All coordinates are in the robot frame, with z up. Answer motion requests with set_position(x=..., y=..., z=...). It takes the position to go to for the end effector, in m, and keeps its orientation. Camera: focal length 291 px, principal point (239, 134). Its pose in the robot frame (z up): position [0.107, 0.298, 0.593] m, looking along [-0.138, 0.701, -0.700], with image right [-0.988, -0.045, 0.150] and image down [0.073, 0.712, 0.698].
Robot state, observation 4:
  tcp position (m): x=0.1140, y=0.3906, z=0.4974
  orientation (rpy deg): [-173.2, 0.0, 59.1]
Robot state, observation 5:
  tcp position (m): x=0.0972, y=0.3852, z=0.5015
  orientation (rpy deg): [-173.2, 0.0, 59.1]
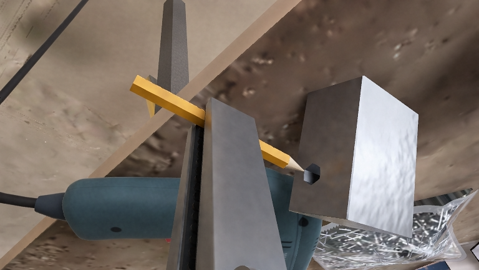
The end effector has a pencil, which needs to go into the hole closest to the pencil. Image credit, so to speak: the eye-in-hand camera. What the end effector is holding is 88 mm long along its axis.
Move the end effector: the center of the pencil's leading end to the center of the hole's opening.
set_position(x=0.0931, y=0.3866, z=0.5027)

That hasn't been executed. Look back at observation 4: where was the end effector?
x=0.1140, y=0.3906, z=0.4974

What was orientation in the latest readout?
[-173.2, 0.0, 59.1]
